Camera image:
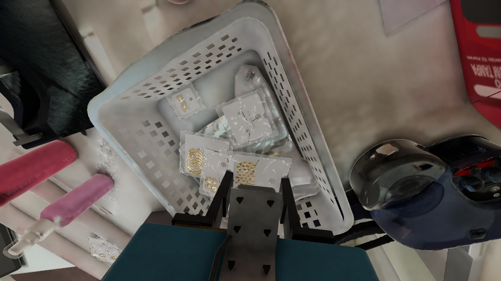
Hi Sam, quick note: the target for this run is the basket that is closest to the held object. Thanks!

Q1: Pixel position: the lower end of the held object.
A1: (259, 180)
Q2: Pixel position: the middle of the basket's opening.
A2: (230, 173)
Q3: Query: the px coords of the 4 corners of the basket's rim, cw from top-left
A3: (91, 111), (262, 5), (349, 226), (214, 260)
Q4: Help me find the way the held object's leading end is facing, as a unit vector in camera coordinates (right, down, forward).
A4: [0.11, -0.47, 0.88]
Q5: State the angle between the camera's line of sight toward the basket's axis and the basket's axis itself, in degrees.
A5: 35
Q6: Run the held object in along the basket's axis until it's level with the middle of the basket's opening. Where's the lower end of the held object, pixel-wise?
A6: (260, 177)
